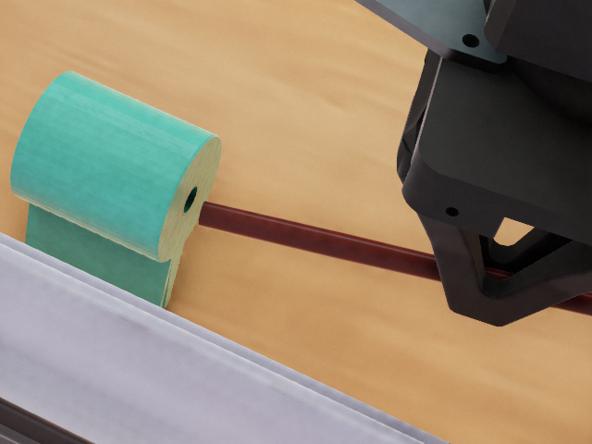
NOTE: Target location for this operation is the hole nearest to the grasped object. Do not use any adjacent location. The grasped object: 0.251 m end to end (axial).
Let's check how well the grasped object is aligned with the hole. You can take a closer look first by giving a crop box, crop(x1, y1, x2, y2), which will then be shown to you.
crop(130, 160, 320, 350)
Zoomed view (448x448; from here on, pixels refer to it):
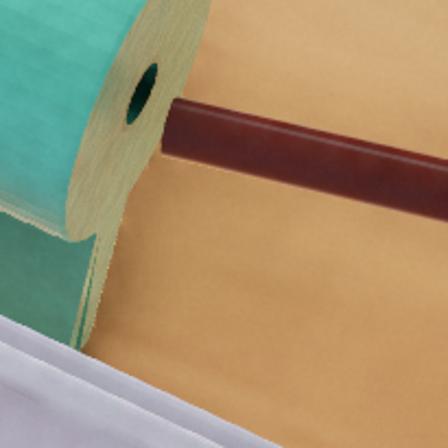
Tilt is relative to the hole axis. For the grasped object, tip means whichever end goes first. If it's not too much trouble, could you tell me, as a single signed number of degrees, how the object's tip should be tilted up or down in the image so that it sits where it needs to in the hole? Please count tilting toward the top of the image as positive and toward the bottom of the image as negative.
+11°
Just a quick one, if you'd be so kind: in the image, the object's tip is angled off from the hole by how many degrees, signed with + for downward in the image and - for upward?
+11°
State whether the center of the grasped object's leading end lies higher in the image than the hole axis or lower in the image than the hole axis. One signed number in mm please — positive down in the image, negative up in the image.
+2.0
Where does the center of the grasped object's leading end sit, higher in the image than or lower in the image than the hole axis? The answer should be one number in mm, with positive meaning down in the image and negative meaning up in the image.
+2.0
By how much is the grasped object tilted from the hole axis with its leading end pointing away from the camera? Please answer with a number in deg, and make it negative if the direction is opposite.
-2
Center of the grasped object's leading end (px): [169, 126]
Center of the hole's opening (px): [141, 93]
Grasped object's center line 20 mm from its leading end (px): [350, 168]
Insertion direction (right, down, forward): [-0.90, -0.40, 0.17]
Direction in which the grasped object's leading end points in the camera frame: [-0.97, -0.22, 0.12]
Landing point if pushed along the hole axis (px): [128, 107]
